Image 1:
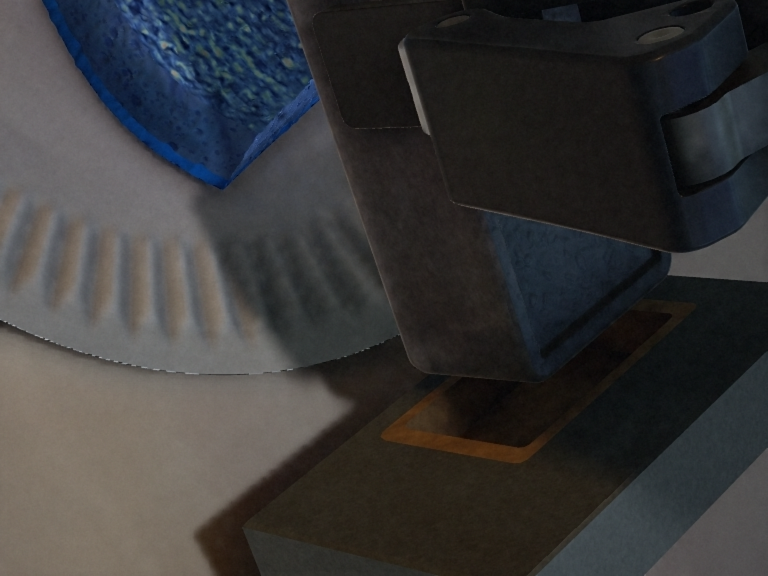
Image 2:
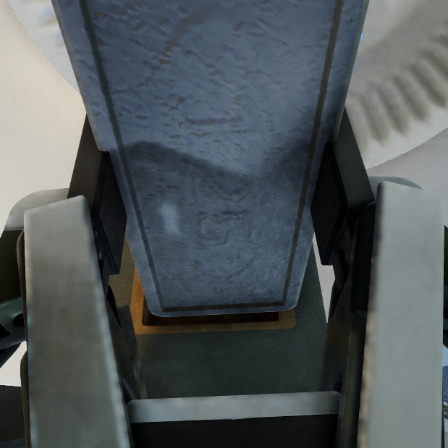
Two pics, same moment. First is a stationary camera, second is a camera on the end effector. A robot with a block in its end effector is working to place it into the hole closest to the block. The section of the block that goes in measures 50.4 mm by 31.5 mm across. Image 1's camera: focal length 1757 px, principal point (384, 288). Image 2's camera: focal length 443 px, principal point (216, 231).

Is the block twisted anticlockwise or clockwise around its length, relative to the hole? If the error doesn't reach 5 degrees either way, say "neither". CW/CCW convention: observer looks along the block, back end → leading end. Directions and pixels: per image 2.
neither

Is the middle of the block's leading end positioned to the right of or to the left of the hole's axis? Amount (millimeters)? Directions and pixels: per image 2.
4 mm right

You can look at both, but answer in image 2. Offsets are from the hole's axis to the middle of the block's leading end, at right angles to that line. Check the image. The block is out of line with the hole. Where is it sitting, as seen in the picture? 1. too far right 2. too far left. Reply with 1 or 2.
1

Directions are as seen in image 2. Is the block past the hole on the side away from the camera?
No

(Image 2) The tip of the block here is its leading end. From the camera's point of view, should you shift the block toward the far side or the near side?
The far side

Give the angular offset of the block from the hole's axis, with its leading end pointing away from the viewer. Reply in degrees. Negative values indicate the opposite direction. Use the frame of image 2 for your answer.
-1
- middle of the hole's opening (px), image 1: (540, 370)
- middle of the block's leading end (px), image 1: (548, 325)
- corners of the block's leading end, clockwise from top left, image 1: (418, 378), (554, 270), (675, 274), (540, 390)
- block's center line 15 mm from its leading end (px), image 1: (527, 258)
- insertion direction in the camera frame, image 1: [0.30, 0.88, 0.38]
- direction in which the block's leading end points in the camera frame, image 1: [0.30, 0.89, 0.35]
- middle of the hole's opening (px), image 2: (211, 284)
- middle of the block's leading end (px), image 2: (221, 277)
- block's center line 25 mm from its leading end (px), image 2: (220, 236)
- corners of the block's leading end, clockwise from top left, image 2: (159, 246), (279, 240), (291, 312), (155, 319)
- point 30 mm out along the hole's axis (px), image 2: (205, 239)
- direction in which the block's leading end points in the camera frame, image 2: [0.03, 0.61, 0.79]
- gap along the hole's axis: 8 mm
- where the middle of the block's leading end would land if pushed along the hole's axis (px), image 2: (222, 287)
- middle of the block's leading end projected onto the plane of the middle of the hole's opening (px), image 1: (558, 360)

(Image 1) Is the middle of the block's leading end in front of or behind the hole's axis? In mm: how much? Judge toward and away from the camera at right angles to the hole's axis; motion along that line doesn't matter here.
2 mm behind

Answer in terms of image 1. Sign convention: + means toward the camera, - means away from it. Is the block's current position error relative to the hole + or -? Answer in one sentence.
The error is -.

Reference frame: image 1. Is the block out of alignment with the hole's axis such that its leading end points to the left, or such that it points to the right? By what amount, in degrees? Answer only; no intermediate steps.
0 degrees
